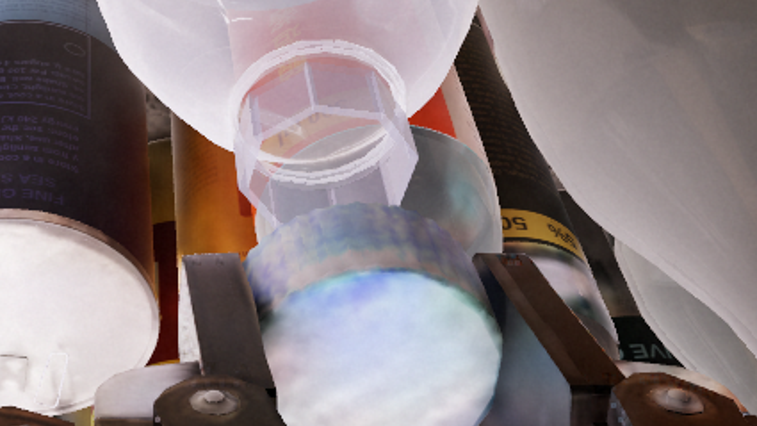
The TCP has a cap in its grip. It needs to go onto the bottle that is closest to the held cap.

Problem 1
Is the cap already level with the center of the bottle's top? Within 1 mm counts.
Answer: no

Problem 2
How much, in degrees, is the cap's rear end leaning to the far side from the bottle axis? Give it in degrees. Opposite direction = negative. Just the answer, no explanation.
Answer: -10

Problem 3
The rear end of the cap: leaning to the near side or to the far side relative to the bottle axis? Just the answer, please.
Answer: near side
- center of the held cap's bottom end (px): [351, 306]

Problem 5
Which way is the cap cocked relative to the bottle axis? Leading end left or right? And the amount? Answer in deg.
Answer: 3 deg left

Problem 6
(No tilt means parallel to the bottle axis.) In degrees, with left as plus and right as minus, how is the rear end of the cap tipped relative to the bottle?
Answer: -3°
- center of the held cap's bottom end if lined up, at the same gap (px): [360, 337]
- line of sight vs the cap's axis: 39 deg
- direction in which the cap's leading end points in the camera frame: [0.00, -0.46, 0.89]
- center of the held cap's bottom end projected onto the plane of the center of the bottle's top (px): [319, 143]

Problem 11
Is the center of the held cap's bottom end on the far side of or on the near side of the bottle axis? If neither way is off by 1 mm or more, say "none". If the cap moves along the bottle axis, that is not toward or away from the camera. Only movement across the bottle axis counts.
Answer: near side

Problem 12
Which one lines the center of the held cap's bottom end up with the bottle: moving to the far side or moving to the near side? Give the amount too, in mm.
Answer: 6.2 mm to the far side
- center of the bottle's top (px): [327, 173]
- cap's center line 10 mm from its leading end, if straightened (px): [363, 366]
